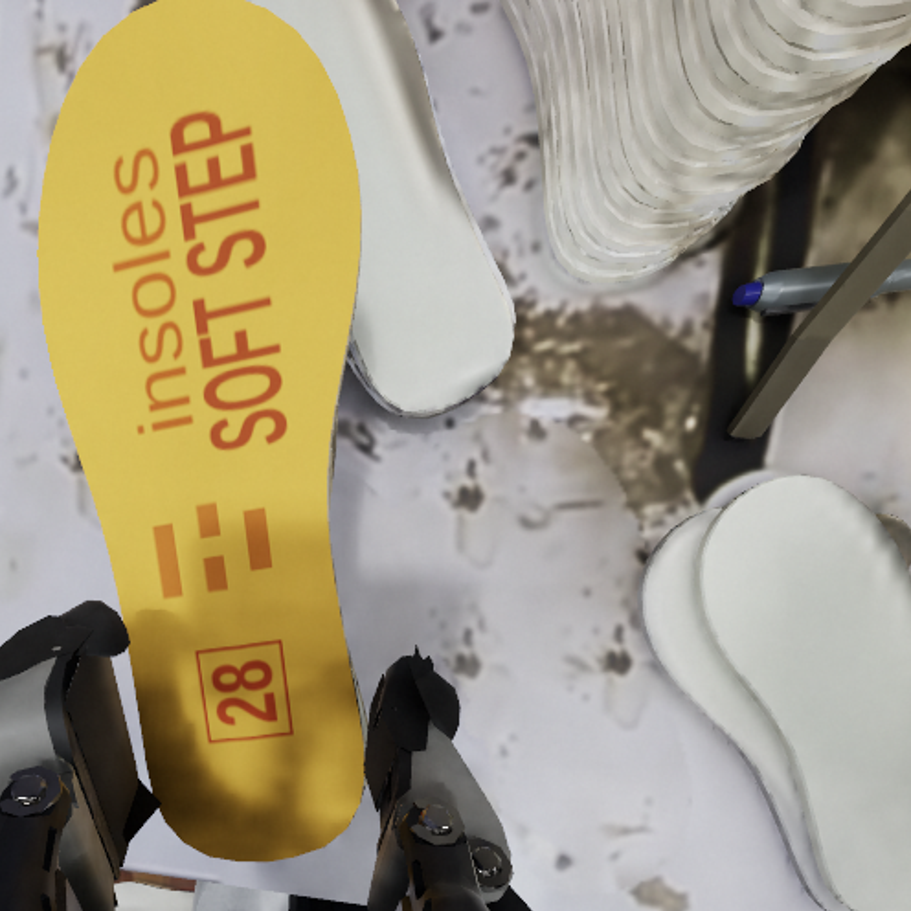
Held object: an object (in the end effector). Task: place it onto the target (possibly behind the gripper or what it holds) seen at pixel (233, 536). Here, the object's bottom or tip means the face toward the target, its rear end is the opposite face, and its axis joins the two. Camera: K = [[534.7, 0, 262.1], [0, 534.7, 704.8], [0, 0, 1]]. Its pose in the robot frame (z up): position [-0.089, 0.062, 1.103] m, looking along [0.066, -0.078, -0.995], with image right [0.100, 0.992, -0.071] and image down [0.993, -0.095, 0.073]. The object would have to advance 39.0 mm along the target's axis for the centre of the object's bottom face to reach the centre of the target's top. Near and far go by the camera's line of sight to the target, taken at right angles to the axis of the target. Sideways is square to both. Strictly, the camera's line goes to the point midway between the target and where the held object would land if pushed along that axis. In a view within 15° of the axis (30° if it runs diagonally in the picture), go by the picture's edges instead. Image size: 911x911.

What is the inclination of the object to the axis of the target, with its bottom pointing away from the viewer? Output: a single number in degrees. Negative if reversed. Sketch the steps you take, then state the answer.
If it were straight, the object would be seen about 21° from end-on
It's seen about 20° from end-on
Its rear end leans 21 - 20 = 1° toward the viewer, so its bottom points away from the viewer
Answer: 1
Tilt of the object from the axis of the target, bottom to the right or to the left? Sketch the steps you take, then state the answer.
Bottom at (206, 478)
10 mm back along its center line: (196, 466)
If it were straight, that would be at (199, 462)
The difference has a component of 4.2 px to the left
At about 4.43 px/mm, that's 4.2 / 4.43 = 0.9 mm
Its rear end leans asin(0.9 / 10) = 5° that way, so its bottom points to the right
Answer: Right
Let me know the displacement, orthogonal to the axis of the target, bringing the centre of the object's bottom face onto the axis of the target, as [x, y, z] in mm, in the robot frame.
[5.0, 1.0, 0.0]
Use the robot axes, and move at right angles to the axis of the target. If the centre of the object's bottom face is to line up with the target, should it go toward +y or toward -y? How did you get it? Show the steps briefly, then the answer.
Move to the right ≈ -0.9 mm, along [-0.37, 0.93, 0.00]
Move away from the viewer ≈ -5.1 mm, along [-0.93, -0.37, 0.00]
y: -0.9 × 0.93 + -5.1 × -0.37 = 1.0 mm
Answer: +y
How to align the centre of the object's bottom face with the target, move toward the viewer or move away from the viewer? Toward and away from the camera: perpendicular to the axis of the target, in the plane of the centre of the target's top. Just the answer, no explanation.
Toward
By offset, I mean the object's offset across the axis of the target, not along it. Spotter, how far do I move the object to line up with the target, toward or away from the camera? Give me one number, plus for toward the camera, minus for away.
+5.1 mm
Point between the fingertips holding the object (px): (254, 673)
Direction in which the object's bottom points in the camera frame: [0.14, -0.14, 0.98]
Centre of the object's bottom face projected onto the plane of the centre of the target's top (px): (228, 521)
